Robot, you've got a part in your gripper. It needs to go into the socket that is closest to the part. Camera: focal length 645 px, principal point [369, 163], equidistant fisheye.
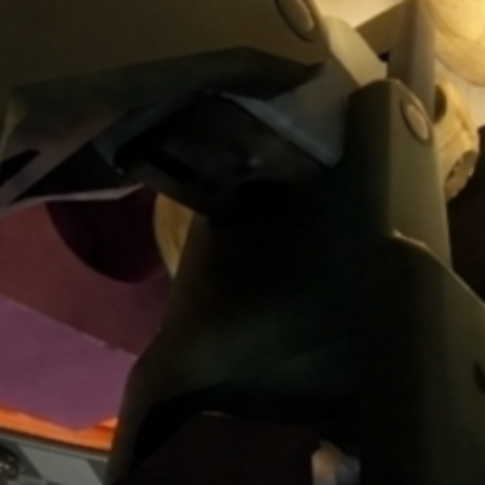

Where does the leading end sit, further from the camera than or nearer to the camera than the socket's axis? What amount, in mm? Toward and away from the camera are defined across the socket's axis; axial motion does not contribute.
Further, 6 mm
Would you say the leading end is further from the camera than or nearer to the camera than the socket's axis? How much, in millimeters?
Further, 6 mm
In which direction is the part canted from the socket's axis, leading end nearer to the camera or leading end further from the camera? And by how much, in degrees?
Nearer, 4°
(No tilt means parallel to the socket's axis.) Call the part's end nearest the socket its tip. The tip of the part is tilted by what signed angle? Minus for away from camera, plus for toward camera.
+4°
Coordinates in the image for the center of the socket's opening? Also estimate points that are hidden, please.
[117, 201]
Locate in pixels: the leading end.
[207, 251]
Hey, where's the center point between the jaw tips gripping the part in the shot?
[413, 98]
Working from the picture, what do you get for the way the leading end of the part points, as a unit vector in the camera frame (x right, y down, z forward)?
[-0.83, 0.47, 0.31]
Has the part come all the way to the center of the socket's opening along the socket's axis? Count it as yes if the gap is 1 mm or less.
No
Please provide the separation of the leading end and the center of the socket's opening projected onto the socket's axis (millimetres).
8 mm
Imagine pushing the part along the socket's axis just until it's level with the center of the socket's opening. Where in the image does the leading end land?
[181, 266]
